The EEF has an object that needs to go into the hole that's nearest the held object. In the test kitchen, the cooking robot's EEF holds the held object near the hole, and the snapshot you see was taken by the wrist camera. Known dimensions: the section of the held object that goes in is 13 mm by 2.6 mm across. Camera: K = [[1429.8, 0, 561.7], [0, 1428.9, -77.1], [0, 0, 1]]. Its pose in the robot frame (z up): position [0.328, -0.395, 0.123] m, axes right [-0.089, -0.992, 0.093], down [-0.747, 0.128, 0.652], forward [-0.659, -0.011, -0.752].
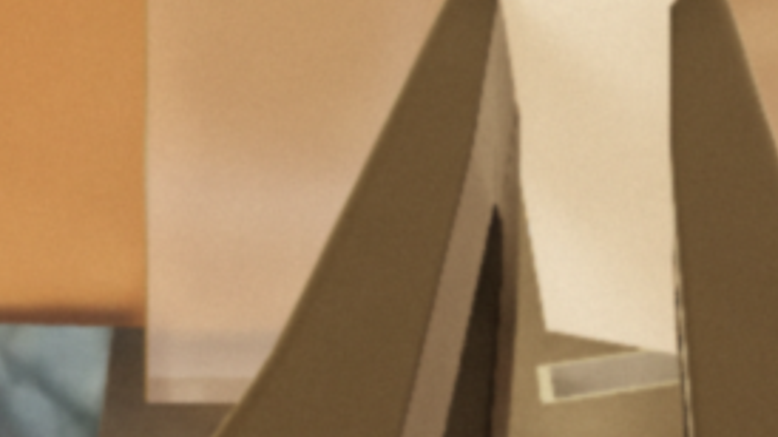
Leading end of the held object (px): (616, 331)
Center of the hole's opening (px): (624, 371)
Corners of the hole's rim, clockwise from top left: (548, 366), (695, 344), (702, 376), (552, 399)
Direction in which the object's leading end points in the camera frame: [0.08, 0.68, 0.73]
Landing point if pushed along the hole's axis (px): (617, 346)
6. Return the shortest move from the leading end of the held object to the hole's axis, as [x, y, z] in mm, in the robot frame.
[0.0, -0.3, 2.8]
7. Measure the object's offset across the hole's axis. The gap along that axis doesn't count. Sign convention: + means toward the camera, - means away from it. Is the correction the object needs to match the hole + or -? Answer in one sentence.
The correction is +.
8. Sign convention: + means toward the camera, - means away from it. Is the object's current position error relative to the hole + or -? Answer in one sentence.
The error is -.
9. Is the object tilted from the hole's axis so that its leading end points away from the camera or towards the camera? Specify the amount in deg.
Away, 6°
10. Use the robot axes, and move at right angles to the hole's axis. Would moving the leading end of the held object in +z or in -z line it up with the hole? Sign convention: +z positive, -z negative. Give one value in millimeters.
+2.8
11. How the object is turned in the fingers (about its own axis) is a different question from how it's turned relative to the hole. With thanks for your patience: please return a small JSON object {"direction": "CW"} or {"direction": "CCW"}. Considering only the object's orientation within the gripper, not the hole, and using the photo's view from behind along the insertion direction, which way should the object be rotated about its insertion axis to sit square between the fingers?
{"direction": "CCW"}
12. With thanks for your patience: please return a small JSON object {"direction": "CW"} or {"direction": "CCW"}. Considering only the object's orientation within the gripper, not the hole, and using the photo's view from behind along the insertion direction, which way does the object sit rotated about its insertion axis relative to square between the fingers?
{"direction": "CW"}
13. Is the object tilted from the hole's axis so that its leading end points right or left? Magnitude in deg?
0°
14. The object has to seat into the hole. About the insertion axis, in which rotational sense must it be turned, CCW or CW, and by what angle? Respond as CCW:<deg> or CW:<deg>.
CCW:21
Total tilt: 6°
